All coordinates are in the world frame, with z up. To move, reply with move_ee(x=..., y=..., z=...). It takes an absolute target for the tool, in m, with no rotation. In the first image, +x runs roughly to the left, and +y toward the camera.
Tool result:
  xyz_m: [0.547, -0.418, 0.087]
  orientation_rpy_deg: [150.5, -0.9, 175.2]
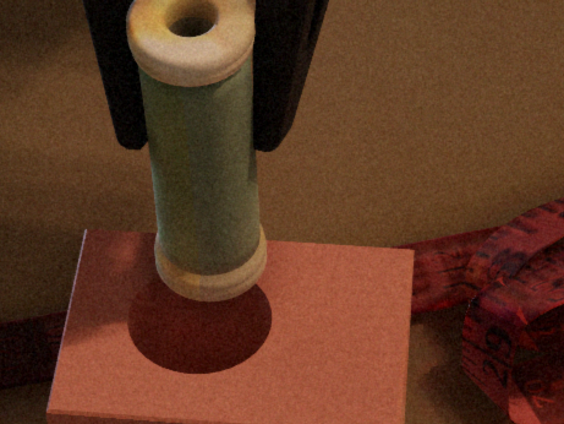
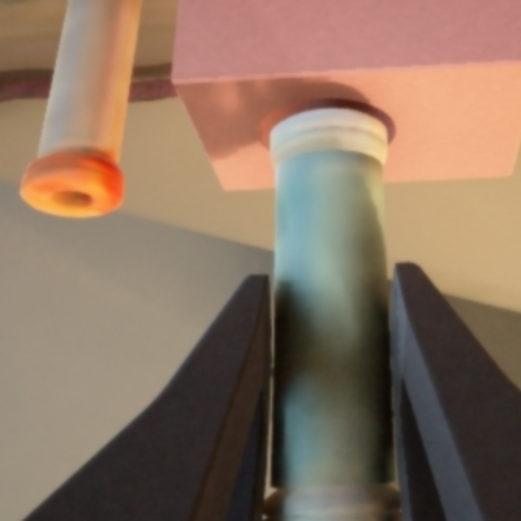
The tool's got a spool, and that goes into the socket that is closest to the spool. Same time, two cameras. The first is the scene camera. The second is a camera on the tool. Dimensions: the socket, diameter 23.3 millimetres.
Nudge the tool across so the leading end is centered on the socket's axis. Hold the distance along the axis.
move_ee(x=0.548, y=-0.409, z=0.087)
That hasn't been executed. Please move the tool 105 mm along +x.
move_ee(x=0.652, y=-0.418, z=0.087)
